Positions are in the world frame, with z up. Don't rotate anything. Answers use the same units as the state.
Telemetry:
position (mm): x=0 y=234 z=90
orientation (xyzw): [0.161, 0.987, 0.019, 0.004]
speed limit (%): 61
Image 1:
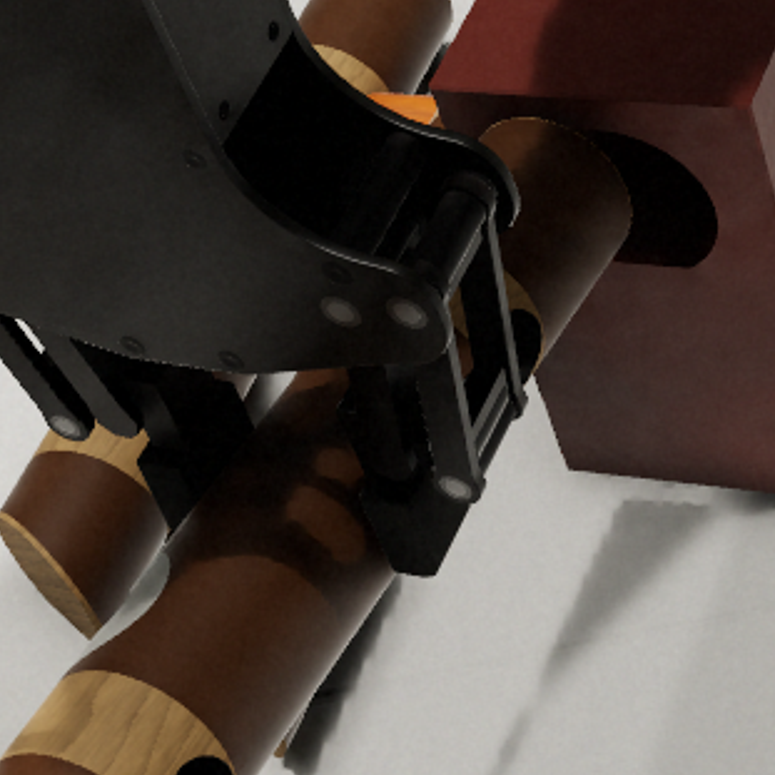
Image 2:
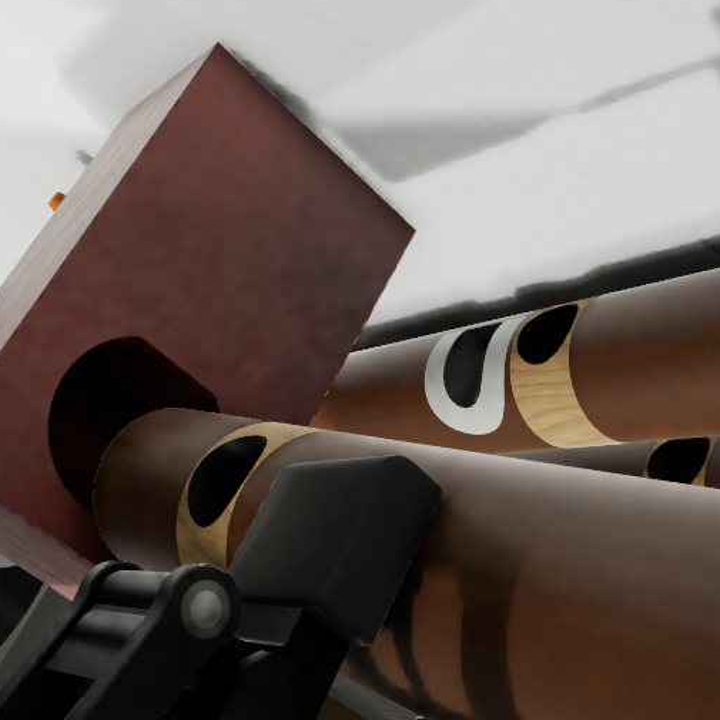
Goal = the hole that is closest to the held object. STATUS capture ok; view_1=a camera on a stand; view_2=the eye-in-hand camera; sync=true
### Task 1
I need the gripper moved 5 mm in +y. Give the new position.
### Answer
x=0 y=239 z=90
